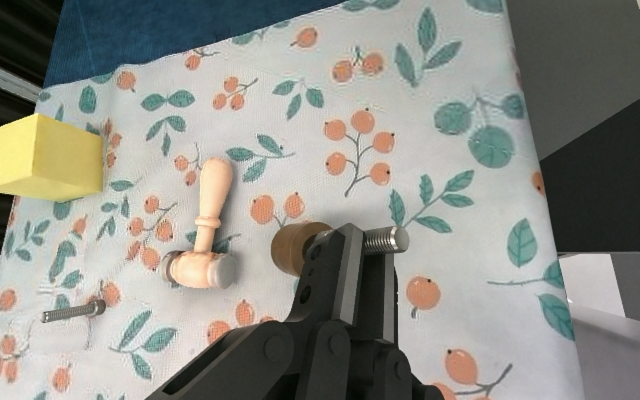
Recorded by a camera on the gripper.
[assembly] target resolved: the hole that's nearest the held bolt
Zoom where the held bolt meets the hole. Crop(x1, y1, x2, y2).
crop(230, 140, 440, 350)
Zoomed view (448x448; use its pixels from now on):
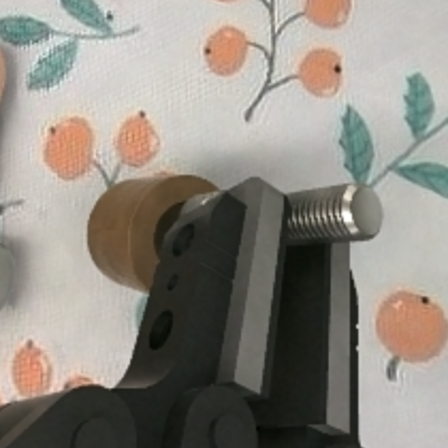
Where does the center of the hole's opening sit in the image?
[187, 238]
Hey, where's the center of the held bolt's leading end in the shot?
[203, 228]
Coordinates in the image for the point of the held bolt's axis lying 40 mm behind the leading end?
[325, 215]
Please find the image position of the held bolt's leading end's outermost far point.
[231, 231]
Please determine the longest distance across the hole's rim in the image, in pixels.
76 px
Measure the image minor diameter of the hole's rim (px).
65 px
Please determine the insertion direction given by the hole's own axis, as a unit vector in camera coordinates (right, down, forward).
[-0.48, 0.11, 0.87]
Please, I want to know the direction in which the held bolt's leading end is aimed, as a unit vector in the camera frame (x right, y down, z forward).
[-0.52, 0.21, 0.83]
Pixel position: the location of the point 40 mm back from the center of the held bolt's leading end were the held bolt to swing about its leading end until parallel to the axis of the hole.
[319, 239]
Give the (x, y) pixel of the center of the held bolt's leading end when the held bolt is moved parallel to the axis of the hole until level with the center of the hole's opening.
[160, 223]
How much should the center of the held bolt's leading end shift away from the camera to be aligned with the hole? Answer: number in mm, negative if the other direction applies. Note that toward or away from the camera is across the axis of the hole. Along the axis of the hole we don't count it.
9.0
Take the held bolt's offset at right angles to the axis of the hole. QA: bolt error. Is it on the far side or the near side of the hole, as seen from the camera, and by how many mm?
Near side, 9.0 mm
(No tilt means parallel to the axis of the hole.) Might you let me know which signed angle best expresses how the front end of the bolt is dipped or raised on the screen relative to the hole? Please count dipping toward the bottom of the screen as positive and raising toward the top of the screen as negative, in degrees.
+6°
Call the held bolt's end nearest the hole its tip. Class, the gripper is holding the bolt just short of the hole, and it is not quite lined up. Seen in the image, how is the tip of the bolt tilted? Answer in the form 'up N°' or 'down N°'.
down 6°
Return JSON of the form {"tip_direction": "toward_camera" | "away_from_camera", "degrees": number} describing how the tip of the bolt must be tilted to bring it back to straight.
{"tip_direction": "away_from_camera", "degrees": 2}
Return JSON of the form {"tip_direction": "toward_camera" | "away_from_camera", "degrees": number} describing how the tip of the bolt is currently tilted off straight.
{"tip_direction": "toward_camera", "degrees": 2}
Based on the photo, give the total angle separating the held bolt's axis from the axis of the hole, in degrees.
6°
